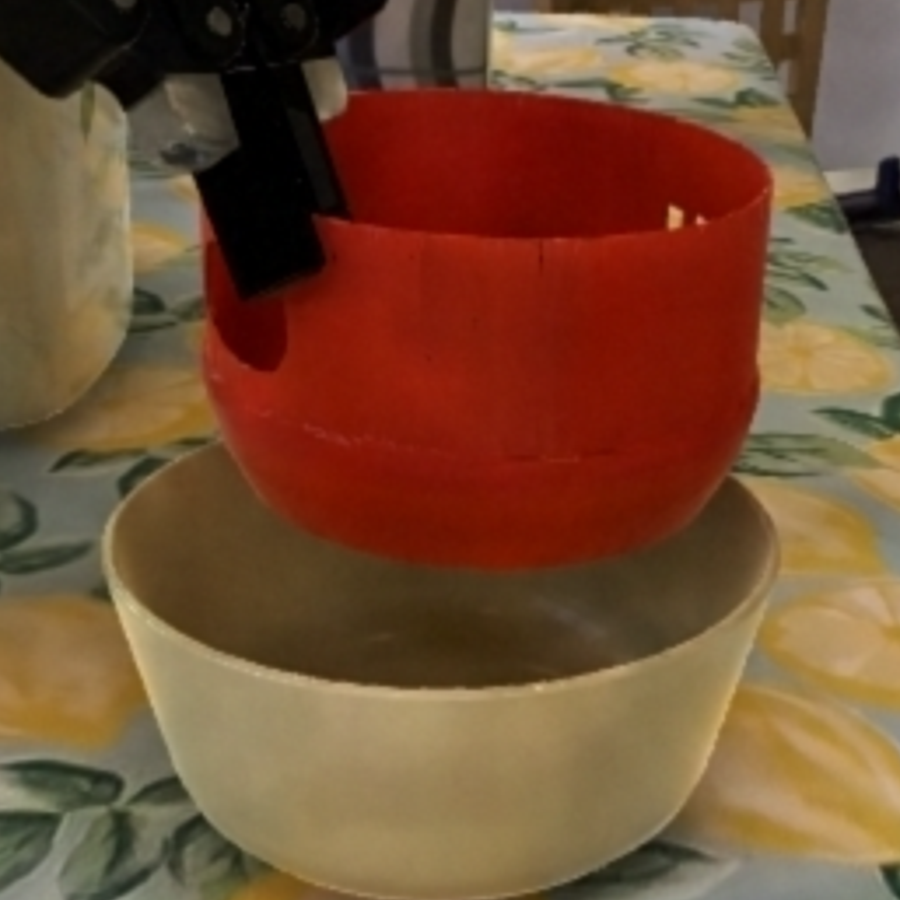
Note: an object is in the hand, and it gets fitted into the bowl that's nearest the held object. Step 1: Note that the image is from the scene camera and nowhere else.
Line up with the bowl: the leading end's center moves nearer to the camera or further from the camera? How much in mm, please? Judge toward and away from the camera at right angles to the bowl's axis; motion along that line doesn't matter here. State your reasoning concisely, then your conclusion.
Leading end at (481, 467), bowl at (445, 527)
Gap along the axis ≈ 2.0 mm
Pushed straight in, it lands at (481, 475)
Its miss has a component of 52.4 px further from the camera
Scale that way ≈ 1.85 px/mm
Offset = 52.4 / 1.85 = 28.3 mm
Answer: nearer, 28.3 mm

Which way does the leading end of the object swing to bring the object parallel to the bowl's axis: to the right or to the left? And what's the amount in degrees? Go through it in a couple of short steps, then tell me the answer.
Leading end at (481, 467)
50 mm back along its center line: (486, 248)
If it were straight, that would be at (483, 248)
The difference has a component of 3.1 px to the right
At about 4.67 px/mm, that's 3.1 / 4.67 = 0.7 mm
Its back end leans asin(0.7 / 50) = 1° that way, so its leading end points to the left
Answer: right, 1°
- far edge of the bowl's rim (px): (447, 406)
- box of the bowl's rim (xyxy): [115, 408, 767, 686]
